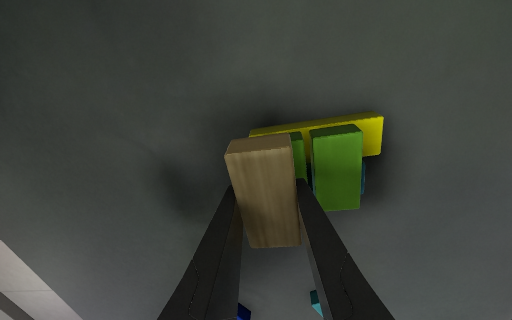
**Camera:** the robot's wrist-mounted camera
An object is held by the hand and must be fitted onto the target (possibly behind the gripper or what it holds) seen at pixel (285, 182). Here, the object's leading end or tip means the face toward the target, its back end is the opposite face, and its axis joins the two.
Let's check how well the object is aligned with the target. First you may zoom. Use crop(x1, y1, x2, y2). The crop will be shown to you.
crop(170, 70, 370, 270)
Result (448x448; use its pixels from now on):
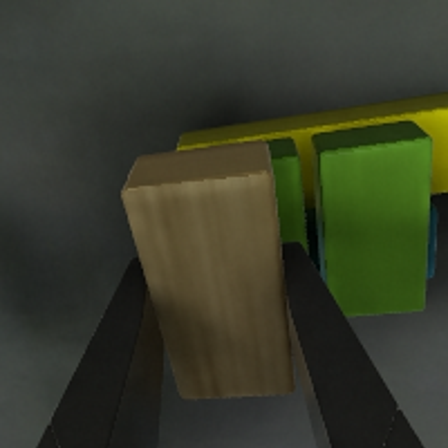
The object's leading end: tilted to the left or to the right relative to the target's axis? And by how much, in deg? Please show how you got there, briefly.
Leading end at (220, 258)
10 mm back along its center line: (219, 287)
If it were straight, that would be at (218, 286)
The difference has a component of 0.6 px to the right
At about 4.85 px/mm, that's 0.6 / 4.85 = 0.1 mm
Its back end leans asin(0.1 / 10) = 1° that way, so its leading end points to the left
=> 1° left
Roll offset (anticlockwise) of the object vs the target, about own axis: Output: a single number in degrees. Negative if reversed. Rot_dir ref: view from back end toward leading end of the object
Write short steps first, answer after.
Across its leading end, its midline runs from (163, 264) to (279, 252)
Matched to the target, that would run from (163, 264) to (279, 252)
So it's rolled about 0°
=> 0
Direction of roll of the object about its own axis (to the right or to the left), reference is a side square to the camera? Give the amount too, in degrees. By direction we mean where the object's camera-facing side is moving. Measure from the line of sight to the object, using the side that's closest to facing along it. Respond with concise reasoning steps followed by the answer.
Across its leading end, its midline runs from (163, 264) to (279, 252)
Square to the camera, that would run from (162, 255) to (279, 261)
So it's rolled about 10° to the left
=> 10° left
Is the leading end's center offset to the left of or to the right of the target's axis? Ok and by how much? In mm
9.5 mm left
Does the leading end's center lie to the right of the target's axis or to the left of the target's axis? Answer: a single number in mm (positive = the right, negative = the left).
-9.5
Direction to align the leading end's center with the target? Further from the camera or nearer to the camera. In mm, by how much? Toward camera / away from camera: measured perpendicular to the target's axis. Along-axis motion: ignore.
14.5 mm further
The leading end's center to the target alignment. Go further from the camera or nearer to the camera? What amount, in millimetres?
14.5 mm further
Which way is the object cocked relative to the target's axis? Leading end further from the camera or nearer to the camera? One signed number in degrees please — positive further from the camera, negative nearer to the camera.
-3
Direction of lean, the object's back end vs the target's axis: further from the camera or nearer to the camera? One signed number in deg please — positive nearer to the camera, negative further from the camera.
-3
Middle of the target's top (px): (258, 251)
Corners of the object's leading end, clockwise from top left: (134, 154), (267, 135), (289, 342), (186, 349)
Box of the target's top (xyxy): [192, 154, 315, 328]
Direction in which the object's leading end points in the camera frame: [0.08, -0.50, 0.86]
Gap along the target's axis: 25.1 mm
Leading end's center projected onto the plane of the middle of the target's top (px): (224, 206)
